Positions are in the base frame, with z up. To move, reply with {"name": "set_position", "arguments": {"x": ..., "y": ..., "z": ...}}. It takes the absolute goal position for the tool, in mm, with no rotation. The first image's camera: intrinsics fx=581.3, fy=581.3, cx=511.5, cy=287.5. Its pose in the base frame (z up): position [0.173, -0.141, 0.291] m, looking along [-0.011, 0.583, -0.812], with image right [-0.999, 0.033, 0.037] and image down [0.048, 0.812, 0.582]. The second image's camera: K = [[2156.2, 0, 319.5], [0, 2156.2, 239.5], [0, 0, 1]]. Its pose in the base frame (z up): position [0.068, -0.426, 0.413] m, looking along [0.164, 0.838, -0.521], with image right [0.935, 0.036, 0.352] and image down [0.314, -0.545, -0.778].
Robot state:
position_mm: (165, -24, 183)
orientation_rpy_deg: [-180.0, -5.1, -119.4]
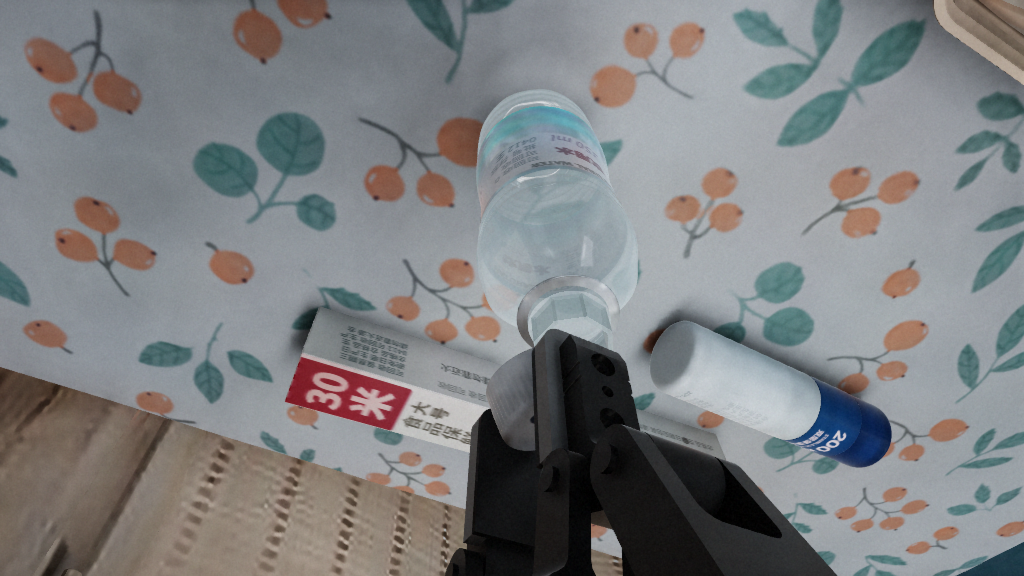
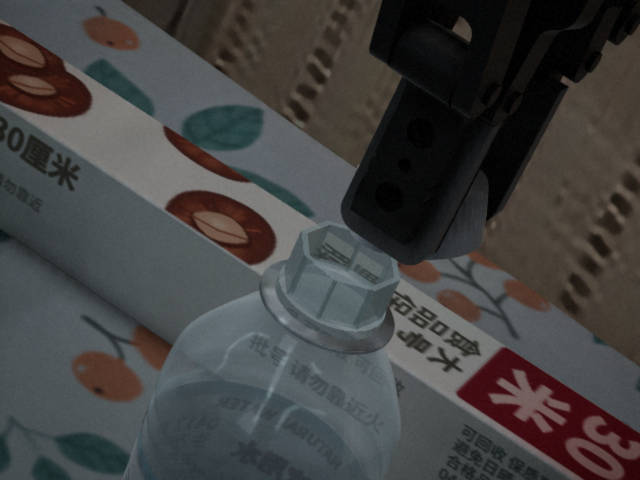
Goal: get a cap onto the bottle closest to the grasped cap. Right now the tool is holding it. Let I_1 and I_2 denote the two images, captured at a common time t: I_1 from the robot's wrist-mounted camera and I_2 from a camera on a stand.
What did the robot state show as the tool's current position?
(165, -24, 183)

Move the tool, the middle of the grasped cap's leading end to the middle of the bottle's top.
{"name": "set_position", "arguments": {"x": 153, "y": -26, "z": 173}}
